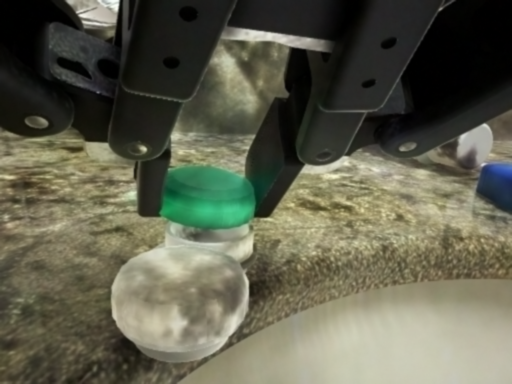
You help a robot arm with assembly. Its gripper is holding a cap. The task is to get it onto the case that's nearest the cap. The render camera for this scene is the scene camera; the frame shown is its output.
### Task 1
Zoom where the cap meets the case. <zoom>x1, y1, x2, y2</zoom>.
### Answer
<zoom>120, 120, 310, 310</zoom>
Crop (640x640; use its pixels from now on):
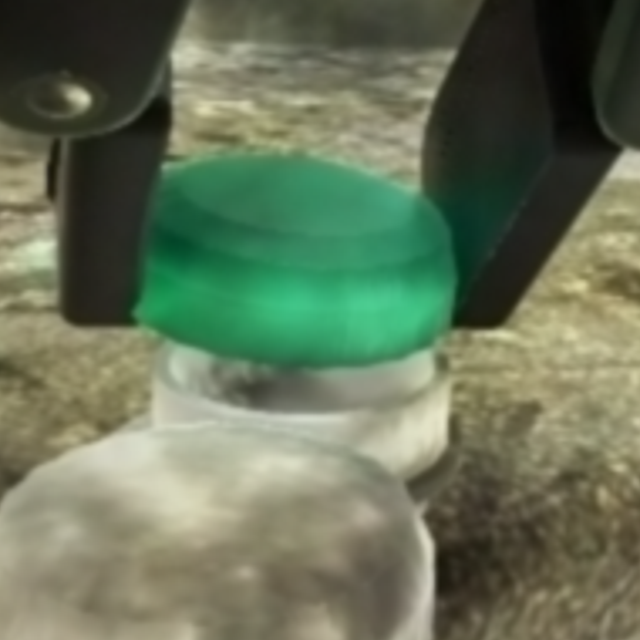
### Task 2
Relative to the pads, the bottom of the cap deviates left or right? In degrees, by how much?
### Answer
left, 1°
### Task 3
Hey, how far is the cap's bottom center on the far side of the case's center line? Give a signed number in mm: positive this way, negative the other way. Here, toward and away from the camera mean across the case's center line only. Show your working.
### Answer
Bottom at (284, 295), case at (303, 358)
Gap along the axis ≈ 4.1 mm
Pushed straight on, it lands at (284, 336)
Its miss has a component of 22.1 px away from the camera
Scale that way ≈ 4.01 px/mm
Offset = 22.1 / 4.01 = 5.5 mm
Final answer: 5.5
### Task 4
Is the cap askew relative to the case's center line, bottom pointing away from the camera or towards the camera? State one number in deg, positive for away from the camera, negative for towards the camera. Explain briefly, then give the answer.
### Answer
If it were straight, the cap would be seen about 70° from end-on
It's seen about 67° from end-on
Its upper end leans 70 - 67 = 3° towards the camera, so its bottom points away from the camera
Final answer: 3
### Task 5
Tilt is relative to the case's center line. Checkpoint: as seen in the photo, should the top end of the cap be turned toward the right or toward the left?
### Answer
left
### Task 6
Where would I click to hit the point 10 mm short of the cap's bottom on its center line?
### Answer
(297, 195)
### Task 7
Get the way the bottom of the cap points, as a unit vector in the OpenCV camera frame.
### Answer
[-0.15, 0.93, 0.34]
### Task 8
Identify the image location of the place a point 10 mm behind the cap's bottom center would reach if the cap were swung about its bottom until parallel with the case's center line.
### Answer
(285, 192)
